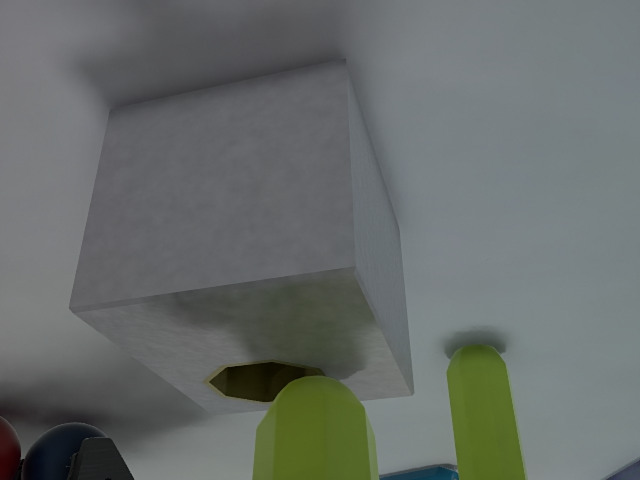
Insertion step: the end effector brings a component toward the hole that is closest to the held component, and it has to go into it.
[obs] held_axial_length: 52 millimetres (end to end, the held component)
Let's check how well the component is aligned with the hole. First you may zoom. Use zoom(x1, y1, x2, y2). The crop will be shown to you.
zoom(70, 90, 460, 480)
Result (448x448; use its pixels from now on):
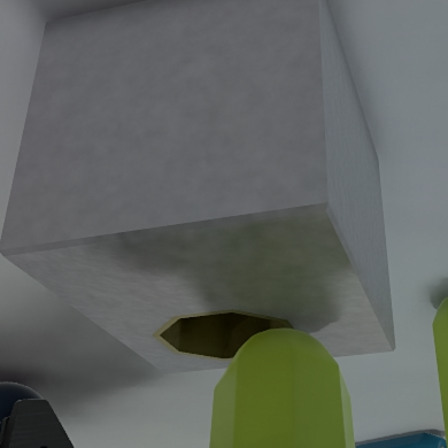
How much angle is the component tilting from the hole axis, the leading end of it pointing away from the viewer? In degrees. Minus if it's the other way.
22
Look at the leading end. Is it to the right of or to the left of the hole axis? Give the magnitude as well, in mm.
Right, 8.6 mm
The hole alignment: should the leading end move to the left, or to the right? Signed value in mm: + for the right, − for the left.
-8.6
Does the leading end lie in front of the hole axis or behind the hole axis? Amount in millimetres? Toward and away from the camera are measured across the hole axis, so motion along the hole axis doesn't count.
In front, 3.8 mm
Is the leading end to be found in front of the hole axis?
Yes
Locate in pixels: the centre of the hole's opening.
[227, 337]
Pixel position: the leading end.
[282, 355]
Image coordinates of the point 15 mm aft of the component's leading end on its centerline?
[283, 441]
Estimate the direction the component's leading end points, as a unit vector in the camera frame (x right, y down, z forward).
[-0.01, -0.59, 0.81]
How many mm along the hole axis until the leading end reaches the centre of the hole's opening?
4.2 mm
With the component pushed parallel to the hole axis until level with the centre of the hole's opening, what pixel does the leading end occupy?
[282, 329]
